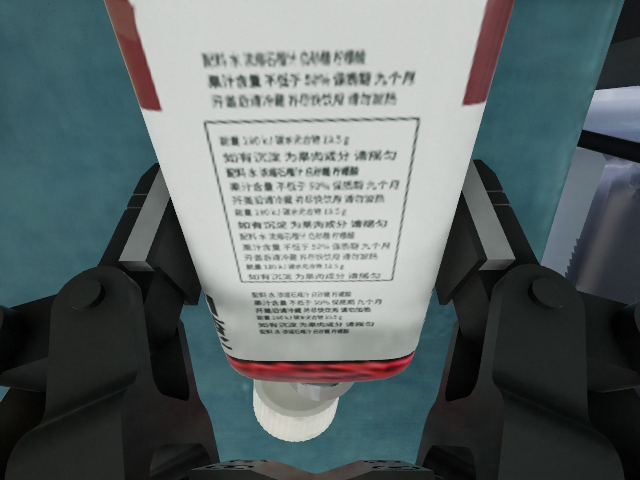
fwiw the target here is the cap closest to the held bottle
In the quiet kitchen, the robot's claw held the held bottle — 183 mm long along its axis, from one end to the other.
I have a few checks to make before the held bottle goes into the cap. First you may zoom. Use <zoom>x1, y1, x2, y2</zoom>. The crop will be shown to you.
<zoom>100, 100, 480, 480</zoom>
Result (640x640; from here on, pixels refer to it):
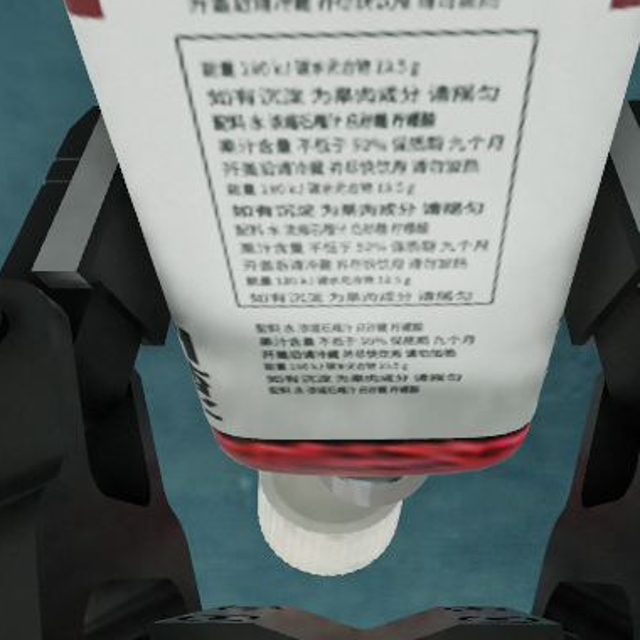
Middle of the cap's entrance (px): [333, 466]
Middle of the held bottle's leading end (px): [373, 444]
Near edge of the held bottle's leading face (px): [368, 506]
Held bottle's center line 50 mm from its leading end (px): [369, 307]
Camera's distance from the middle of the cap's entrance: 15.0 cm
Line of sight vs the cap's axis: 42°
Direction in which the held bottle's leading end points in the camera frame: [0.02, 0.82, 0.57]
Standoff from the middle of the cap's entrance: 9.3 mm
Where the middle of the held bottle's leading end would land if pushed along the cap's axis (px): [368, 469]
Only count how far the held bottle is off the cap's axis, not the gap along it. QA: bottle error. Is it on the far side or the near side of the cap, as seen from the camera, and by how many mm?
Far side, 0.9 mm
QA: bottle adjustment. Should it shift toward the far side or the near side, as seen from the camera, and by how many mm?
Near side, 0.9 mm
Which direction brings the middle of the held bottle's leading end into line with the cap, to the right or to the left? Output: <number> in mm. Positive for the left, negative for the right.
+9.7
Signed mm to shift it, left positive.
9.7 mm
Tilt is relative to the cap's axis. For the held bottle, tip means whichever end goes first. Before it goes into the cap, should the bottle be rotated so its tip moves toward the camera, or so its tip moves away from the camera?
It should be rotated so its tip moves toward the camera.
